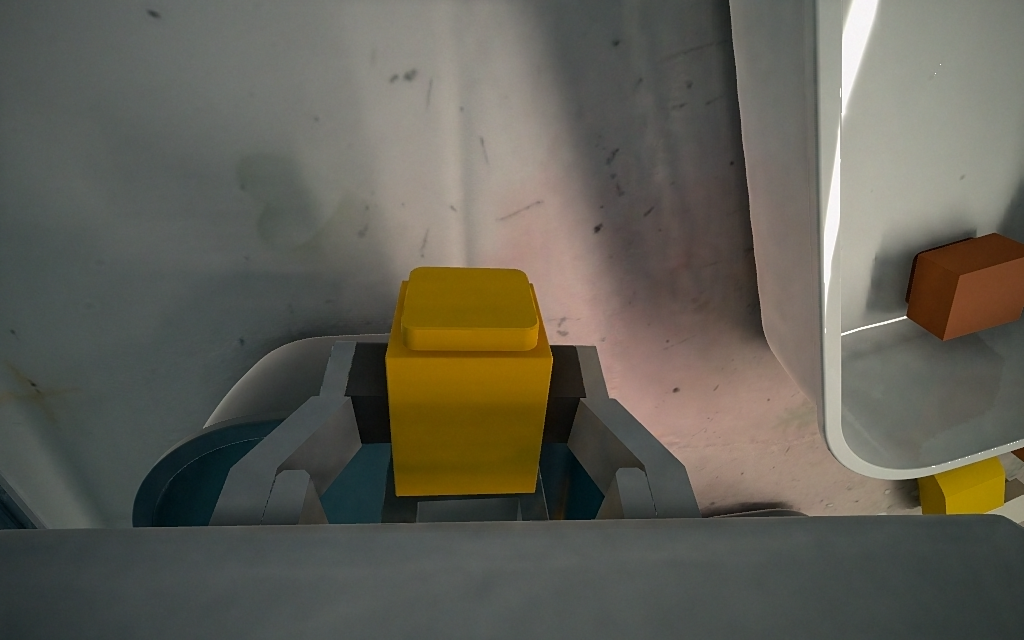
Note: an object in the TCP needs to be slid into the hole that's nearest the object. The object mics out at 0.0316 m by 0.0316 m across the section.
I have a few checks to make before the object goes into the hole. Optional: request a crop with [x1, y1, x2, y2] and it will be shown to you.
[170, 100, 710, 640]
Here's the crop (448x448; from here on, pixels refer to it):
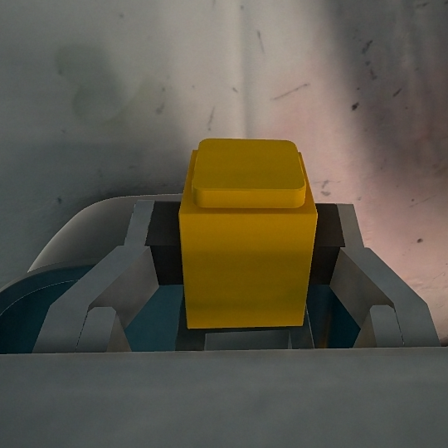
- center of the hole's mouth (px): [249, 369]
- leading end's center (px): [245, 285]
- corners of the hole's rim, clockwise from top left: [205, 333], [289, 329], [300, 411], [199, 418]
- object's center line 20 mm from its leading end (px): [246, 233]
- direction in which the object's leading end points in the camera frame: [-0.07, 0.85, 0.52]

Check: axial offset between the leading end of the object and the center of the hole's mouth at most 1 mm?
no
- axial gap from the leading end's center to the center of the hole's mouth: 41.1 mm
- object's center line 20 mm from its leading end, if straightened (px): [246, 233]
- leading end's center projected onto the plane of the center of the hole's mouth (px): [244, 368]

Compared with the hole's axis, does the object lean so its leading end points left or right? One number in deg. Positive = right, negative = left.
-0.6
